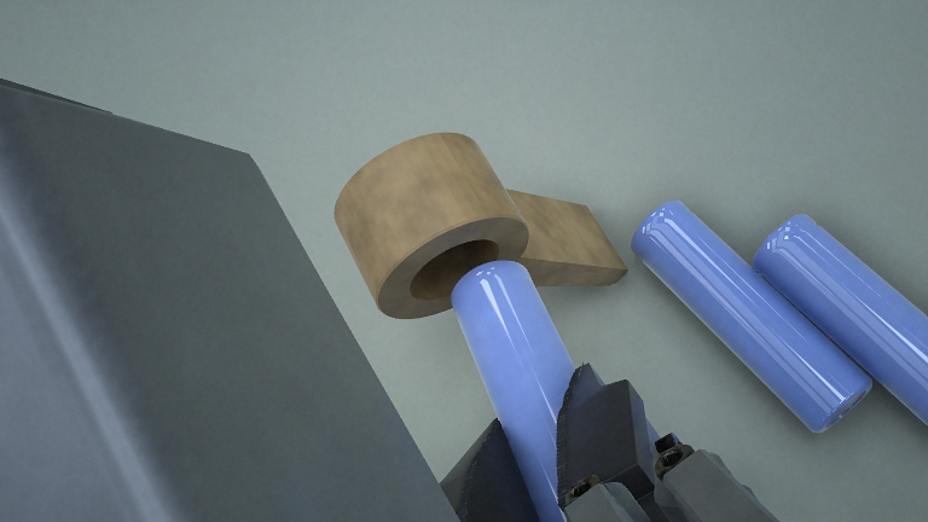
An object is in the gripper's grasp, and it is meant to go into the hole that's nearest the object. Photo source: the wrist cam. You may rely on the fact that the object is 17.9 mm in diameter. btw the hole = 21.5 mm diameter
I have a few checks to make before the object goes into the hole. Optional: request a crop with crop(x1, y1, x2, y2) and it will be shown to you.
crop(300, 140, 630, 470)
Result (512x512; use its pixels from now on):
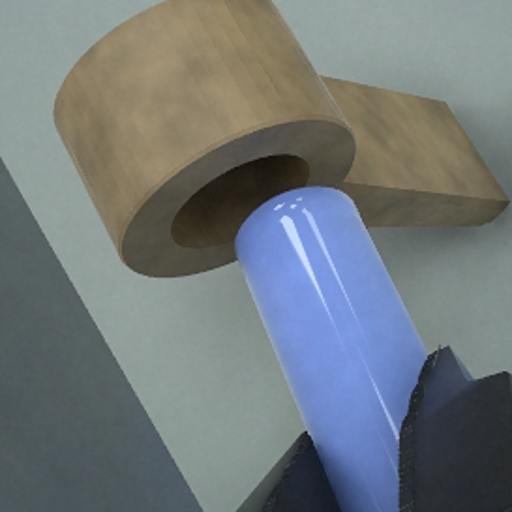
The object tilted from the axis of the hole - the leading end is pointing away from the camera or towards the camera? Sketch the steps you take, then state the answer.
If it were straight, the object would be seen about 67° from end-on
It's seen about 53° from end-on
Its rear end leans 67 - 53 = 14° towards the camera, so its leading end points away from the camera
Answer: Away
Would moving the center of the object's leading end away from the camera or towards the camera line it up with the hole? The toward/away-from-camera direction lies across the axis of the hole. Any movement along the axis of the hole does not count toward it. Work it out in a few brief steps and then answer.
Leading end at (293, 226), hole at (241, 202)
Gap along the axis ≈ 5.7 mm
Pushed straight in, it lands at (275, 194)
Its miss has a component of 9.0 px away from the camera
Scale that way ≈ 2.99 px/mm
Offset = 9.0 / 2.99 = 3.0 mm
Answer: Towards
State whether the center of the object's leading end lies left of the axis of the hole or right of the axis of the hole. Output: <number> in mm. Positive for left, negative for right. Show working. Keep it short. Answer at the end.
Leading end at (293, 226), hole at (241, 202)
Gap along the axis ≈ 5.7 mm
Pushed straight in, it lands at (275, 194)
Its miss has a component of 34.0 px right
Scale that way ≈ 7.14 px/mm
Offset = 34.0 / 7.14 = 4.8 mm
Answer: -4.8
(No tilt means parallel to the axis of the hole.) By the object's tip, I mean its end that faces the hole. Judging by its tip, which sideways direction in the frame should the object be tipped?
Left
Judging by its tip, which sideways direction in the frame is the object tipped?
Right
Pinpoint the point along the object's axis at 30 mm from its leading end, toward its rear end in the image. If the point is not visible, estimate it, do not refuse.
(371, 400)
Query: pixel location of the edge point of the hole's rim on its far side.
(256, 229)
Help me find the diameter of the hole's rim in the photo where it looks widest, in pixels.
155 px
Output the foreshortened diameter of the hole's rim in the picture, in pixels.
65 px
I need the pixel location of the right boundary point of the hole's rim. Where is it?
(308, 164)
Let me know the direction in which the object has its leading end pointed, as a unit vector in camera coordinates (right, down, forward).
[-0.31, -0.72, 0.62]
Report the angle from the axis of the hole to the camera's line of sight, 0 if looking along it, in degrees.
65 degrees
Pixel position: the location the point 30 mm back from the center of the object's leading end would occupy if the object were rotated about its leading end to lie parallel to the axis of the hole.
(397, 410)
